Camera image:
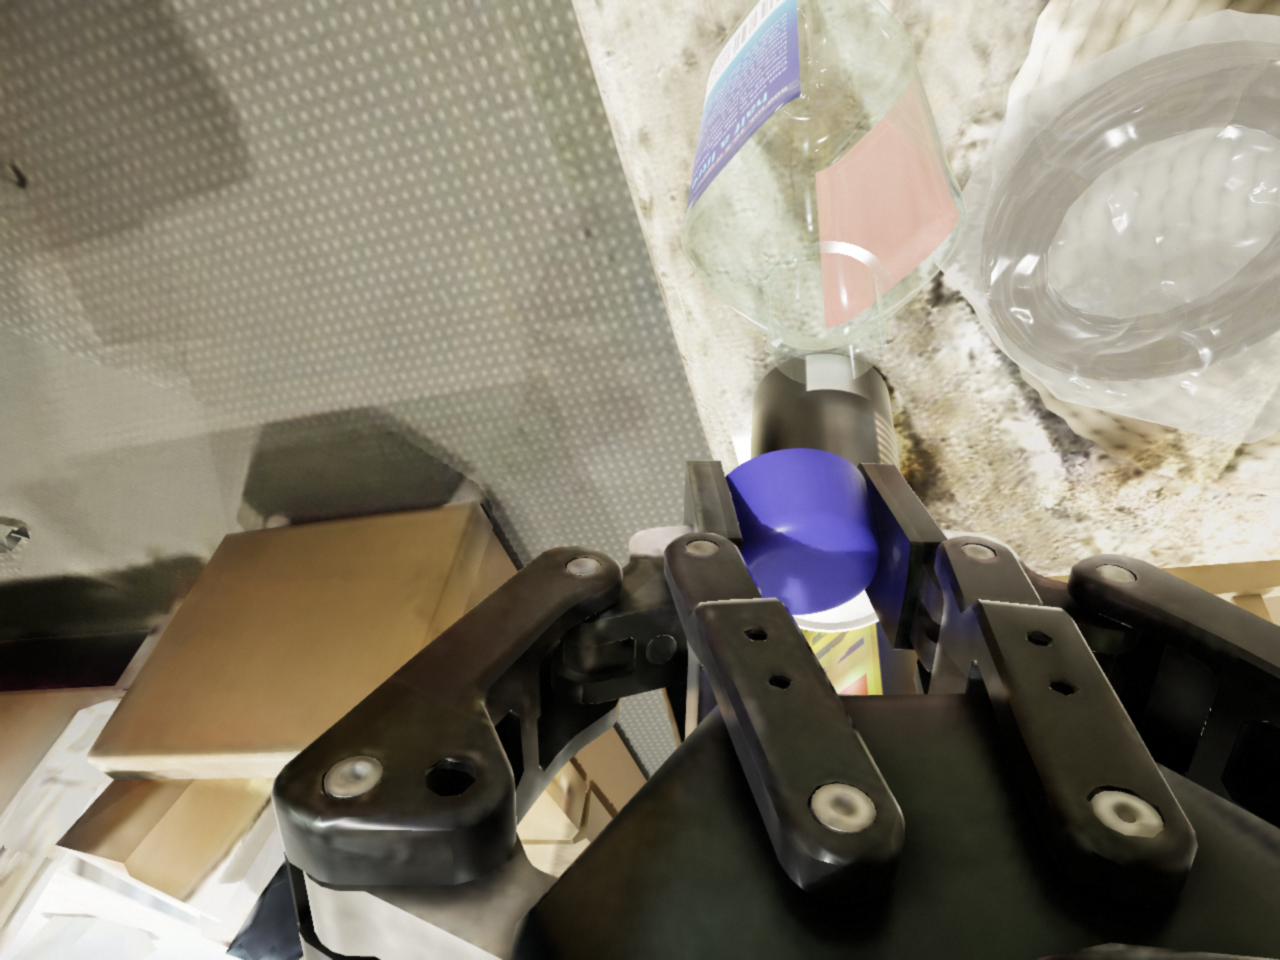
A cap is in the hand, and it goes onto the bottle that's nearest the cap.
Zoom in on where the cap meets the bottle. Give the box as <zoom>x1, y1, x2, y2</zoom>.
<zoom>570, 210, 1050, 690</zoom>
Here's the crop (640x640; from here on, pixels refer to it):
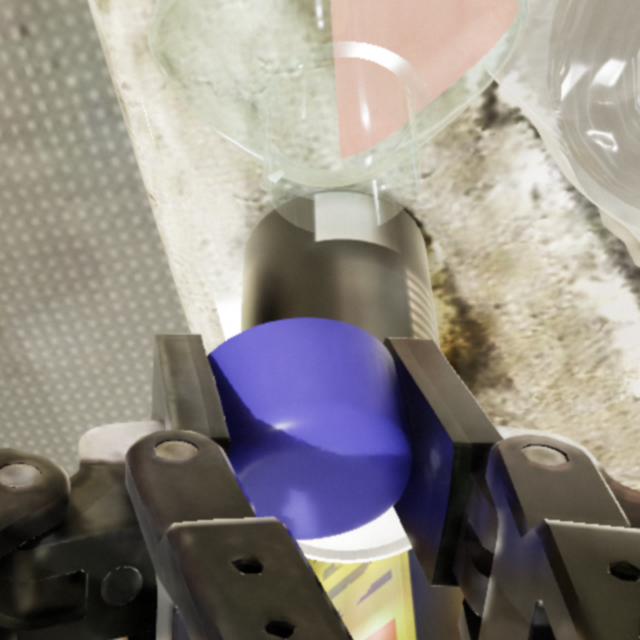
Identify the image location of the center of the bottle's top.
(341, 174)
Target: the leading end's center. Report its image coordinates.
(292, 386)
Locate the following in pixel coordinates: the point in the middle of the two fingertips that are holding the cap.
(286, 391)
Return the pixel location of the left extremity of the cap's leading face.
(191, 398)
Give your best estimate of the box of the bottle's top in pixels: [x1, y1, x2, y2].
[263, 107, 422, 235]
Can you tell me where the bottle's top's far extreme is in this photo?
(342, 235)
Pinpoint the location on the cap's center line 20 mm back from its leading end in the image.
(309, 493)
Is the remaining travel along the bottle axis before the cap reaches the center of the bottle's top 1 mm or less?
No
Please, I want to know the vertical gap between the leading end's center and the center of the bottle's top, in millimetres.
33.5 mm
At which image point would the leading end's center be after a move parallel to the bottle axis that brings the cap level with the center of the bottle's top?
(291, 248)
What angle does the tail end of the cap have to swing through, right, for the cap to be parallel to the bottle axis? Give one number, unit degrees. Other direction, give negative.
-6.2
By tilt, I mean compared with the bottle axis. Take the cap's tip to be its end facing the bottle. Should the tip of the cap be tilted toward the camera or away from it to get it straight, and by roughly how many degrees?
Away from the camera, 3.1°
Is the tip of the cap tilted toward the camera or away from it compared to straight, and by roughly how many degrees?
Toward the camera, 3.1°
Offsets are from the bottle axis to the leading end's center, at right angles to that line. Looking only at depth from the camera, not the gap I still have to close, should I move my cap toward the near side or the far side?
Toward the near side.
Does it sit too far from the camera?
Yes.
